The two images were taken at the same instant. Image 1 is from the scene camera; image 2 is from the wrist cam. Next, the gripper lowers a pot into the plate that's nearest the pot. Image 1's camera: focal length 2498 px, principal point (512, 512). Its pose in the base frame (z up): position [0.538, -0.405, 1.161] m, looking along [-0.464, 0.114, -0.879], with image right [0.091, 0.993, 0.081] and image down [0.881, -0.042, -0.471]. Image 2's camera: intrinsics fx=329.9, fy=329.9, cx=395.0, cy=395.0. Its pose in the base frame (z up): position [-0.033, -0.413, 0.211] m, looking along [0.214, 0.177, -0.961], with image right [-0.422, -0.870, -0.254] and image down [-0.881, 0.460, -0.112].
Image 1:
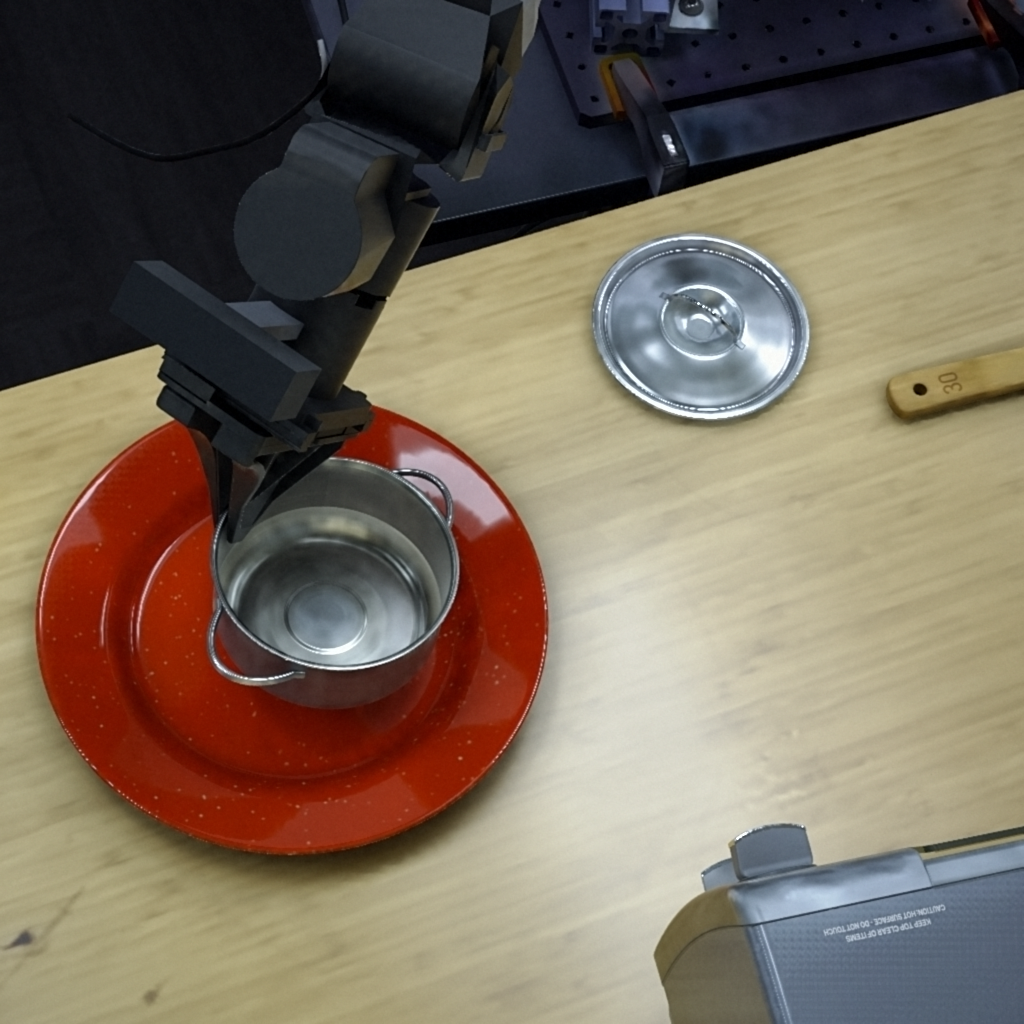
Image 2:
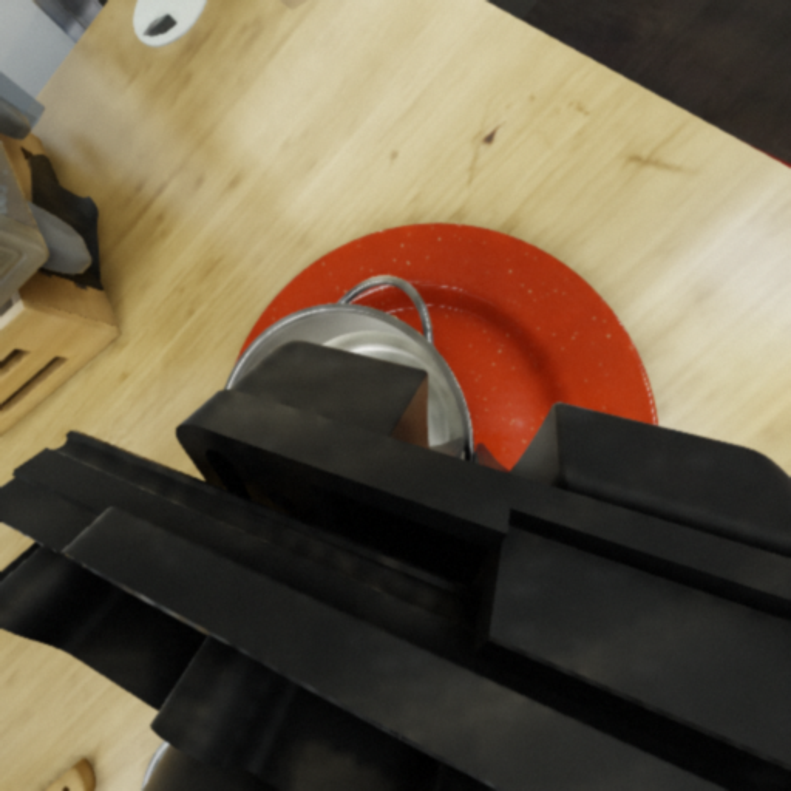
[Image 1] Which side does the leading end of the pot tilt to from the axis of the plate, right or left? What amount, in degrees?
Left, 4 degrees
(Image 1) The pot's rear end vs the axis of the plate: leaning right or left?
Right
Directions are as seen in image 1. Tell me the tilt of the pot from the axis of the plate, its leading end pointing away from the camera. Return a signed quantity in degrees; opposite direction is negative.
-5
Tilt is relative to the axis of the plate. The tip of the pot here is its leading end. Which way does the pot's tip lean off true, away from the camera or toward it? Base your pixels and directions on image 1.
Toward
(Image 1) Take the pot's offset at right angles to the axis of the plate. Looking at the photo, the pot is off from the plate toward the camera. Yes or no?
Yes
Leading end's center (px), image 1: (325, 617)
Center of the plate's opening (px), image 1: (293, 610)
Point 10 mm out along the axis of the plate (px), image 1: (293, 601)
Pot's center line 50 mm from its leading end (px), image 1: (334, 565)
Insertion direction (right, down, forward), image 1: [-0.08, 0.47, 0.88]
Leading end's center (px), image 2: (373, 432)
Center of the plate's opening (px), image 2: (404, 432)
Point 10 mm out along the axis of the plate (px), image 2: (400, 432)
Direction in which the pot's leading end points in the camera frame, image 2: [0.29, 0.01, 0.96]
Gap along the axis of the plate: 5.0 mm
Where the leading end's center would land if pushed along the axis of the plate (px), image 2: (376, 432)
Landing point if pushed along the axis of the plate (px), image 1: (325, 621)
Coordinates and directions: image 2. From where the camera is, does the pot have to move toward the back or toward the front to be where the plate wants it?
front
